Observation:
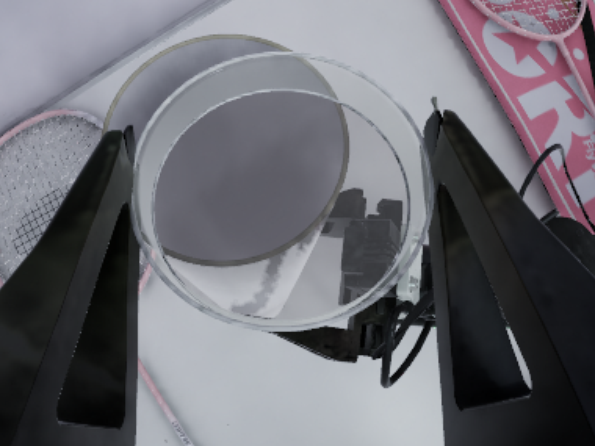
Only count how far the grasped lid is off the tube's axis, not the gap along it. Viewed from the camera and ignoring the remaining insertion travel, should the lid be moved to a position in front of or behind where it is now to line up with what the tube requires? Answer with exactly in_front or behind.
behind
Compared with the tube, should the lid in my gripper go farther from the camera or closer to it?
It should go farther from the camera.
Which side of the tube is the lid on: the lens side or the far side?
the lens side
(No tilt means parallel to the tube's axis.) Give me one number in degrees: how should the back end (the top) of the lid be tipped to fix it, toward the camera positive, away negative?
+6°
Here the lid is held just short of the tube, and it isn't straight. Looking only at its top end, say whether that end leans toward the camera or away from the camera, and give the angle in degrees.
Away from the camera, 6°
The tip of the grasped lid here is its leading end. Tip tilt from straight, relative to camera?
6° toward the camera.
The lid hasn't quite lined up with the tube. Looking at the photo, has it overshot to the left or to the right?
It has overshot to the right.
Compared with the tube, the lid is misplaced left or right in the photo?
Right
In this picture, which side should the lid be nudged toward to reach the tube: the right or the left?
It should be nudged toward the left.
